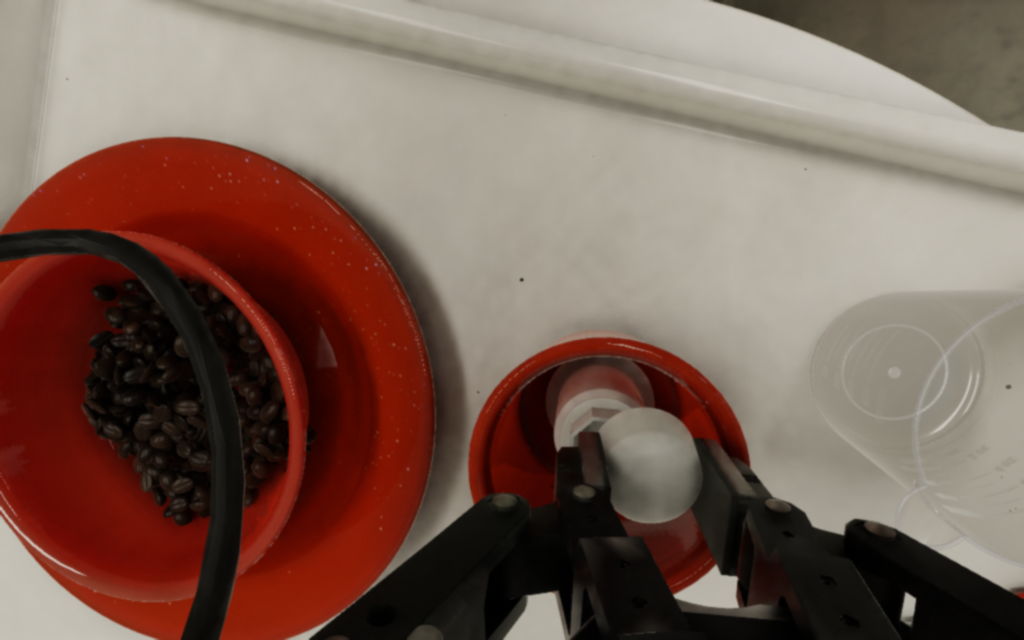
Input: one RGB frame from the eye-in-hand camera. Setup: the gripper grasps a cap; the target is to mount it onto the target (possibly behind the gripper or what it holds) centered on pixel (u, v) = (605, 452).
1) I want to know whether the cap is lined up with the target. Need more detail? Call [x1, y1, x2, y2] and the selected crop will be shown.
[520, 350, 740, 570]
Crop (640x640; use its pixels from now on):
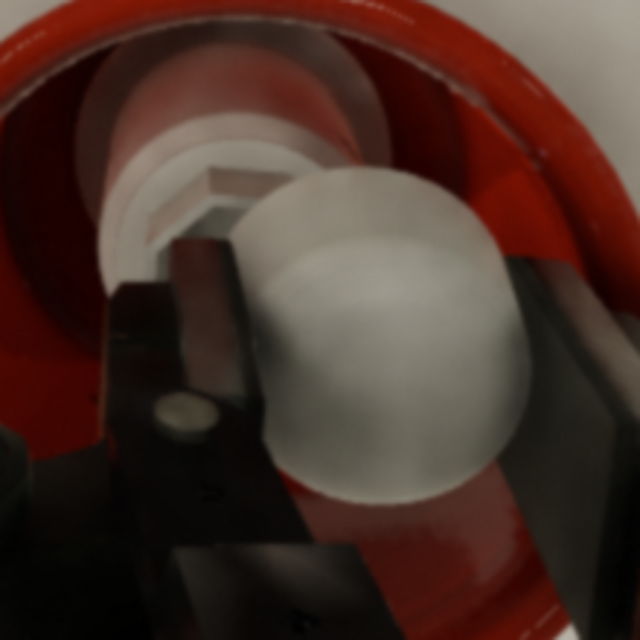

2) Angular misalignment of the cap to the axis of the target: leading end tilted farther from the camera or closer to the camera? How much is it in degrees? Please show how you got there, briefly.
If it were straight, the cap would be seen about 21° from end-on
It's seen about 30° from end-on
Its tail end leans 30 - 21 = 9° farther from the camera, so its leading end points closer to the camera
Answer: Closer, 9 degrees

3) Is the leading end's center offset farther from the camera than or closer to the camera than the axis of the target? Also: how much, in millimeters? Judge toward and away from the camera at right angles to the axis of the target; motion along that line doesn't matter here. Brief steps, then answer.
Leading end at (357, 303), target at (248, 298)
Gap along the axis ≈ 14.4 mm
Pushed straight on, it lands at (343, 259)
Its miss has a component of 23.3 px closer to the camera
Scale that way ≈ 8.22 px/mm
Offset = 23.3 / 8.22 = 2.8 mm
Answer: Closer, 2.8 mm

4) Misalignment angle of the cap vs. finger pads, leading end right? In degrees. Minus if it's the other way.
0

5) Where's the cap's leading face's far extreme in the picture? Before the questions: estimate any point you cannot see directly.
(381, 432)

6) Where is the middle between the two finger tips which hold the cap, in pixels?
(352, 332)

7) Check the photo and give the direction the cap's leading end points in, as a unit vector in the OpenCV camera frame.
[0.09, -0.25, 0.96]

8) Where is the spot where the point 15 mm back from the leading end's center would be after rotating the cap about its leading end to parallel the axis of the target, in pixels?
(374, 358)
